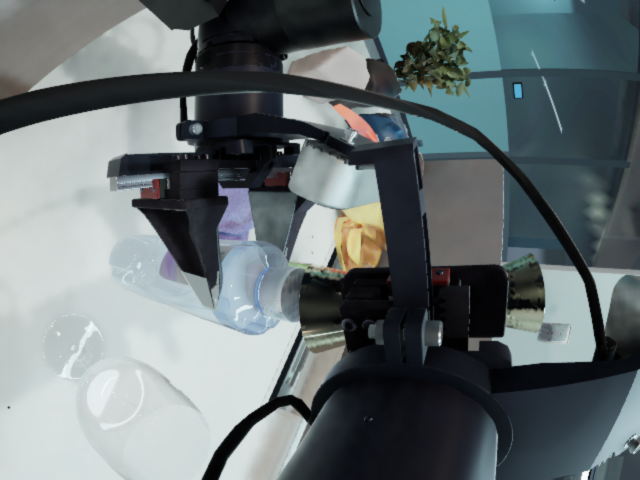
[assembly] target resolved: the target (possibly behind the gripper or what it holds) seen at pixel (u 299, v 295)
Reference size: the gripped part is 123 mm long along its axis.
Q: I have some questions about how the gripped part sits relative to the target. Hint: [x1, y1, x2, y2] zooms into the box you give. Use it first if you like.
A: [200, 220, 360, 380]
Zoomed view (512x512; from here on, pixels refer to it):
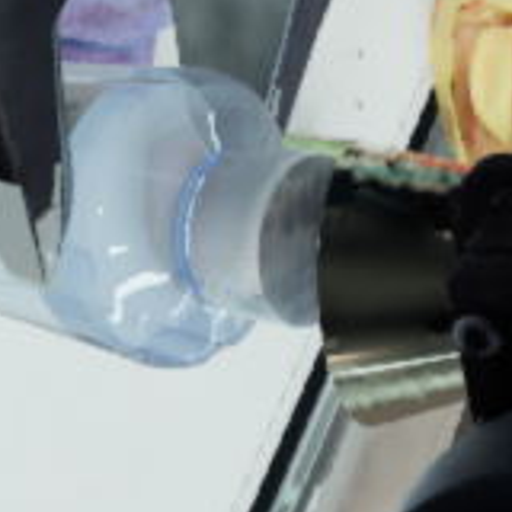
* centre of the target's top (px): (317, 242)
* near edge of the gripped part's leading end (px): (316, 269)
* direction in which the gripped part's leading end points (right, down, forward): [-0.94, 0.09, 0.32]
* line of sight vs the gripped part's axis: 70°
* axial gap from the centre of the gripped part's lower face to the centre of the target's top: 1.2 cm
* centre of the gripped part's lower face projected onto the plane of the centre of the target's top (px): (321, 274)
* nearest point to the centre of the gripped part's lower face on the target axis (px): (369, 251)

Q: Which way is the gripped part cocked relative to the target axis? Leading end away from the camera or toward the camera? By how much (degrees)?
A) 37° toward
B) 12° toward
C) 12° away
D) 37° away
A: B

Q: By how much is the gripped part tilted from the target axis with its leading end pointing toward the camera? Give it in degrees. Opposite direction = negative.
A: 12

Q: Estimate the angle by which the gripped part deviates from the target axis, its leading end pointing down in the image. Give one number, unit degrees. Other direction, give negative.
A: 11

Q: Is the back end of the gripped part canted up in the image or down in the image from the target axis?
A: up

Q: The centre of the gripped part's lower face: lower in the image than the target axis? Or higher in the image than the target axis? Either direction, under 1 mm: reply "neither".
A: lower

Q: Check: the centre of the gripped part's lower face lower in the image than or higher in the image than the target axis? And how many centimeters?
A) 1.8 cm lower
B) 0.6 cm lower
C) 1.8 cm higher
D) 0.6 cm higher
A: B

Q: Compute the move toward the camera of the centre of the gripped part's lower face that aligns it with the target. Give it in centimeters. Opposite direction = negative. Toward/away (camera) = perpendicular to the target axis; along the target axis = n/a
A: 0.3

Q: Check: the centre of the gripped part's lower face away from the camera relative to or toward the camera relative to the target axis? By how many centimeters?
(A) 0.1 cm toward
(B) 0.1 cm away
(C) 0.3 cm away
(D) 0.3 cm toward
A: C
